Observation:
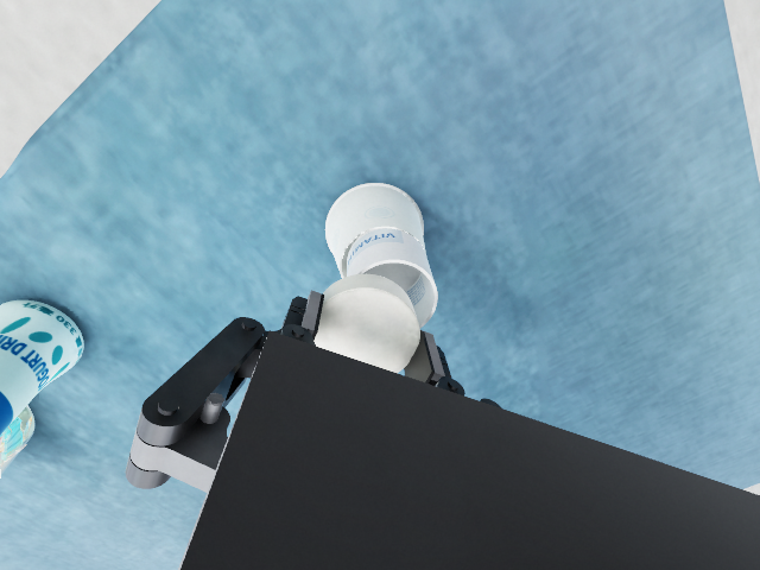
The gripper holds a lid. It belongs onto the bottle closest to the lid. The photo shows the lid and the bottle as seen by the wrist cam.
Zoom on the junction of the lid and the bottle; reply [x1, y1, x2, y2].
[270, 240, 500, 470]
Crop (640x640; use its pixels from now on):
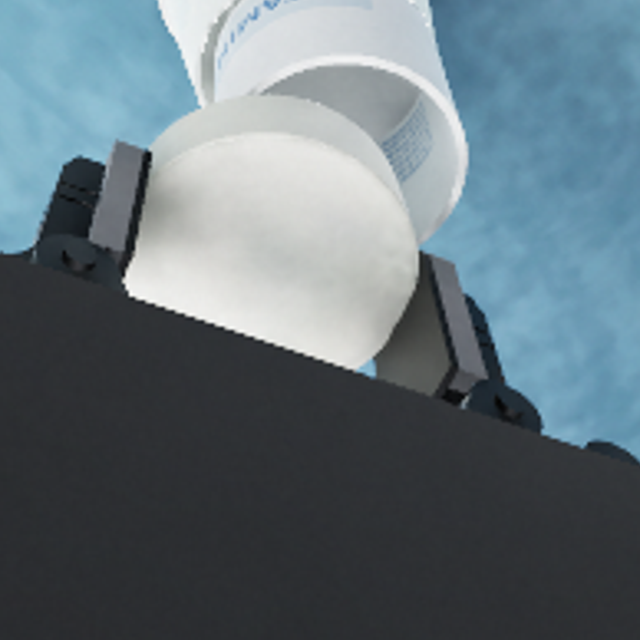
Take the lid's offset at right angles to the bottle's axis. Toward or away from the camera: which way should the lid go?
Toward the camera
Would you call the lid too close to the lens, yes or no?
No
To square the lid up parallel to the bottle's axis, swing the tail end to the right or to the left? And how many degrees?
0°
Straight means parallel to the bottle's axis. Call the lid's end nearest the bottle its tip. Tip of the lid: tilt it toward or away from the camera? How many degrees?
Toward, 4°
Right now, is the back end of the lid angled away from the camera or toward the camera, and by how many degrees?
Toward the camera, 4 degrees
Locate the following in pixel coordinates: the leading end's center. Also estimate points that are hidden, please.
(263, 220)
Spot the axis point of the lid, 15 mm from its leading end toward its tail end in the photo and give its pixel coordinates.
(264, 262)
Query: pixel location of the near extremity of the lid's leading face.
(250, 93)
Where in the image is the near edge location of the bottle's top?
(332, 54)
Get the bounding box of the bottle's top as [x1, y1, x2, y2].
[213, 55, 467, 271]
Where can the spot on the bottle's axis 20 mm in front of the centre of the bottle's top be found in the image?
(349, 229)
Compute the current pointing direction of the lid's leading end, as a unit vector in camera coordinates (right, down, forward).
[-0.05, -0.42, 0.90]
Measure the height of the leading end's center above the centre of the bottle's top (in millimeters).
3.0 mm
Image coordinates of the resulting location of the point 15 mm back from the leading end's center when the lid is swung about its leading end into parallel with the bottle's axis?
(265, 267)
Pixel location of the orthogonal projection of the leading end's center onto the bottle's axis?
(341, 178)
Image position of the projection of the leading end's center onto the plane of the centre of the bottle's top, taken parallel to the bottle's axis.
(263, 212)
